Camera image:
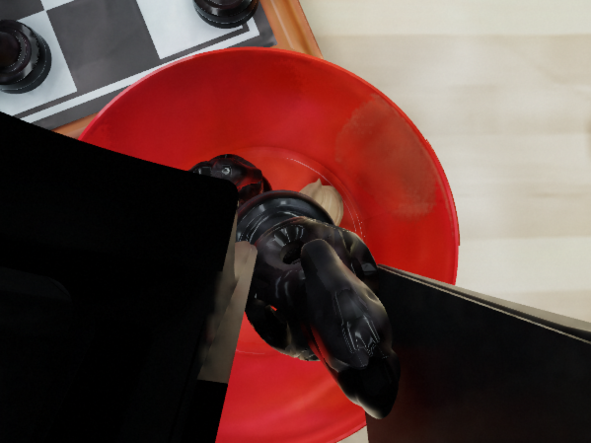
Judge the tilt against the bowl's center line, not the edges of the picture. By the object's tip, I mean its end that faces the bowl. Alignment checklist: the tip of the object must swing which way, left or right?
right

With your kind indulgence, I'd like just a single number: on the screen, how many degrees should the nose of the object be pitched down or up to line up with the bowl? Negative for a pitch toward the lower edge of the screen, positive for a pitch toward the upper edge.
-10°

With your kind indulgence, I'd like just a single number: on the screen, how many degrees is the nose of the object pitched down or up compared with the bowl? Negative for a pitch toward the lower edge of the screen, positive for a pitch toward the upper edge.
+10°

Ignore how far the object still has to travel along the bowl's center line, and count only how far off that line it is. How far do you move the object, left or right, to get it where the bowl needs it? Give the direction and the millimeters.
9 mm left

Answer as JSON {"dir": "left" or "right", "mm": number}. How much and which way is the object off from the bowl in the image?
{"dir": "right", "mm": 9}

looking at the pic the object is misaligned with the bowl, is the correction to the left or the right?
to the left
